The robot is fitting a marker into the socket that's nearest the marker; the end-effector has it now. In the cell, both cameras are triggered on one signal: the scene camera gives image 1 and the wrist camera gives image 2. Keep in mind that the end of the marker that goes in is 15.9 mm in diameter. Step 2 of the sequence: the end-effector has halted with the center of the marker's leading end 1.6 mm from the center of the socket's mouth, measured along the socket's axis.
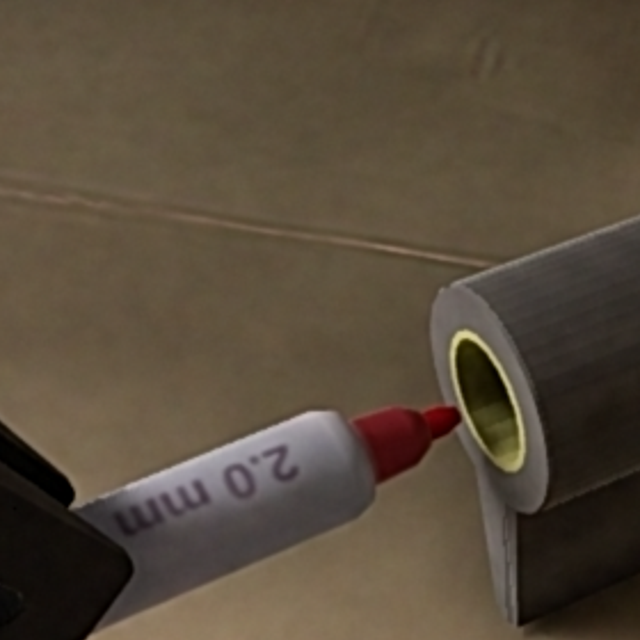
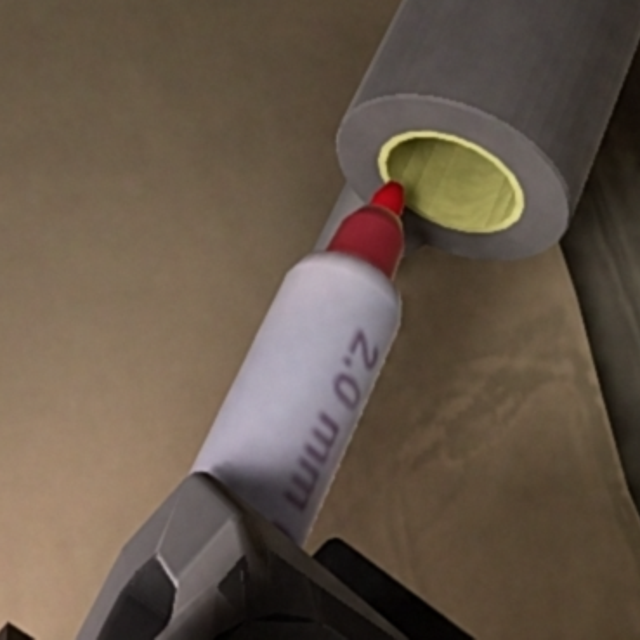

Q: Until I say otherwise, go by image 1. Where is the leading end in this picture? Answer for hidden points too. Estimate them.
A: [460, 412]

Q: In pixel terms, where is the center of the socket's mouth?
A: [486, 402]

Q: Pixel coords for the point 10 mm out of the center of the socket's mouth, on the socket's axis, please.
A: [421, 427]

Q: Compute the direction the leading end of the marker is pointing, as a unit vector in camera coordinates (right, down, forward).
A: [0.86, -0.39, 0.34]

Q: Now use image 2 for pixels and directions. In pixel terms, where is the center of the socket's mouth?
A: [450, 183]

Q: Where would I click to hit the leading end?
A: [396, 184]

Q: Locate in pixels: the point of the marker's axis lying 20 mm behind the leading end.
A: [342, 302]

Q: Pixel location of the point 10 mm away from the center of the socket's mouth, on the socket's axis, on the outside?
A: [424, 240]

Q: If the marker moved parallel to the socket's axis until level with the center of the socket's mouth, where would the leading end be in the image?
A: [400, 175]

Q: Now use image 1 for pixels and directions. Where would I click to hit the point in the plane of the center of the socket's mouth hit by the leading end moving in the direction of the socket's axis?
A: [470, 409]

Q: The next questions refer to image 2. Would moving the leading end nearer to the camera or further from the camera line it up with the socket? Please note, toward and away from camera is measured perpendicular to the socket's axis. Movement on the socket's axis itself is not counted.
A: nearer

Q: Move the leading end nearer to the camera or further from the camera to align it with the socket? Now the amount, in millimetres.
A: 3 mm nearer

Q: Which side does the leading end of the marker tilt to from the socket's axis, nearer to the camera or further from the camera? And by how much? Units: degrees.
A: 1.3° nearer

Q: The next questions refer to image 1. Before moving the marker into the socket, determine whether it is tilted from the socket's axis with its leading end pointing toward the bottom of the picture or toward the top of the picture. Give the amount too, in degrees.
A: 1.2° up
